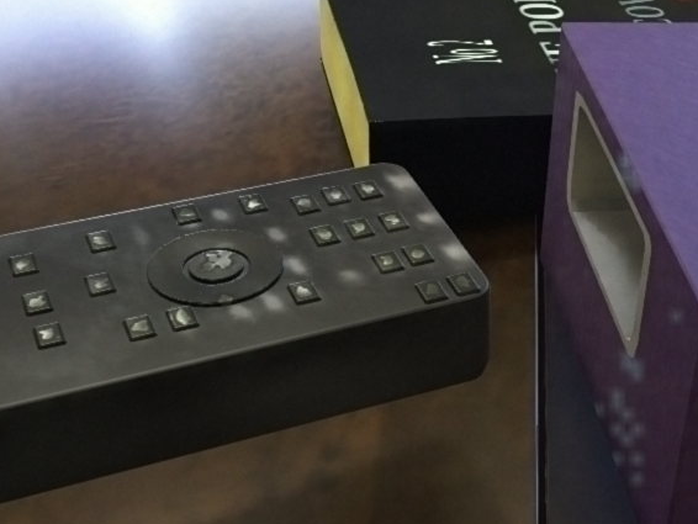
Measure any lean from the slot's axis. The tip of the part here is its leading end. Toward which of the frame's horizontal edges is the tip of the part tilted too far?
Toward the top edge

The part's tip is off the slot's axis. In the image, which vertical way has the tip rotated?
Up

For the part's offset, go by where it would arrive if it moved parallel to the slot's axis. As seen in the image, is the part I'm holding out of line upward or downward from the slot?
downward

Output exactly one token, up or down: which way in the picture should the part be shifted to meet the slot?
up

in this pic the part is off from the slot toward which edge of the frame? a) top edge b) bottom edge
b

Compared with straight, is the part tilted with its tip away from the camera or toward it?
It's tilted with its tip away from the camera.

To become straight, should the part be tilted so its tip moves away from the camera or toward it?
It should be tilted so its tip moves toward the camera.

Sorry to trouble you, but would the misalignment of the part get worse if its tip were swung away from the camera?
Yes

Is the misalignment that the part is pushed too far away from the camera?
No

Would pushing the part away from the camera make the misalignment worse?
No

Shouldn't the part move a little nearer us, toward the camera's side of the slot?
No
